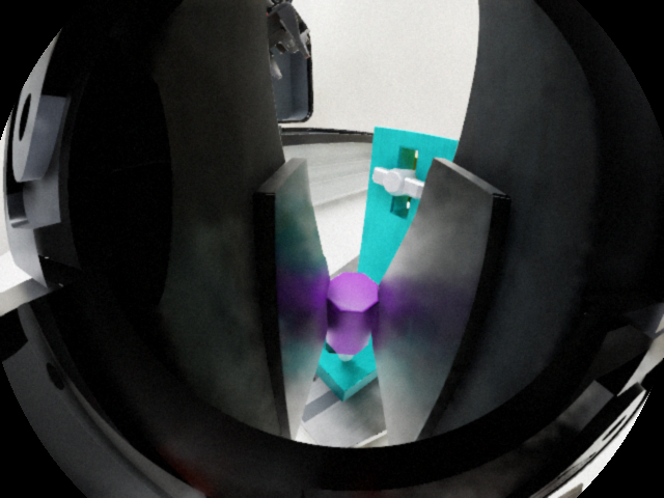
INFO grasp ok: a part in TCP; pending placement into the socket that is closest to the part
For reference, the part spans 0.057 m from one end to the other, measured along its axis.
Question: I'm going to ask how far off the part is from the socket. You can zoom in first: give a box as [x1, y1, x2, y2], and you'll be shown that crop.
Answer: [310, 300, 420, 410]
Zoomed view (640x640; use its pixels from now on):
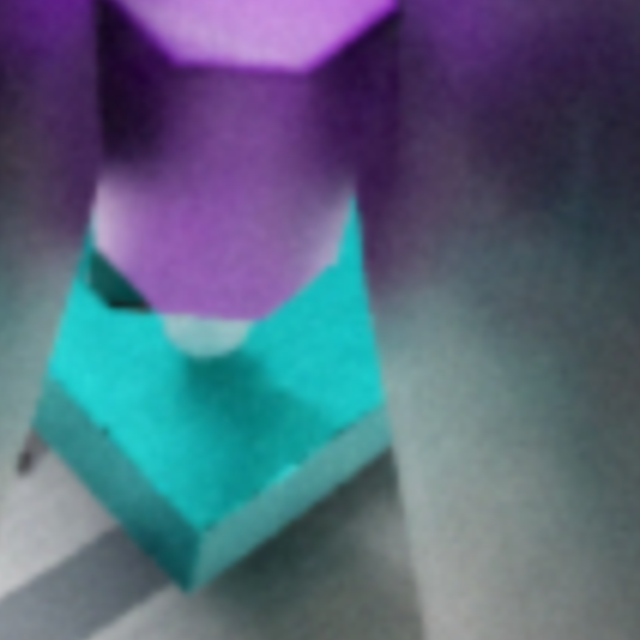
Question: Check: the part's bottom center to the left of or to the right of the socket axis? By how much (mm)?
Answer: 7.1 mm right
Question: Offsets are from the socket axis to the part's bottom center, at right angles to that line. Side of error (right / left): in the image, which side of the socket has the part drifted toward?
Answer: Right
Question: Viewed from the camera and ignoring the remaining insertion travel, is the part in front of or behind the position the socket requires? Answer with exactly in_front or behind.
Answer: in_front
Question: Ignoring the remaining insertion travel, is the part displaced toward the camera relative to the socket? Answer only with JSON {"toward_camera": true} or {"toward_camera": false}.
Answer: {"toward_camera": true}
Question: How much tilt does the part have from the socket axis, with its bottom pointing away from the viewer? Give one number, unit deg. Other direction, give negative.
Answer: 12
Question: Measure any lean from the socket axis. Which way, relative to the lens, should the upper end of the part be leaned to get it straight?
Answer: Away from the lens
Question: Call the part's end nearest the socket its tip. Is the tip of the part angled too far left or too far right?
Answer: Too far right
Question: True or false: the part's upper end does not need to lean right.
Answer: false
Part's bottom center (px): (203,333)
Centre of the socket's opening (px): (135,265)
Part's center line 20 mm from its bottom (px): (215,235)
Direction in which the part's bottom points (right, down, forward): [0.00, 0.75, 0.66]
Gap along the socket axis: 2.6 mm
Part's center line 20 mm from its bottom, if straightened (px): (228,193)
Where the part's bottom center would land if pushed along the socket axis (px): (201,348)
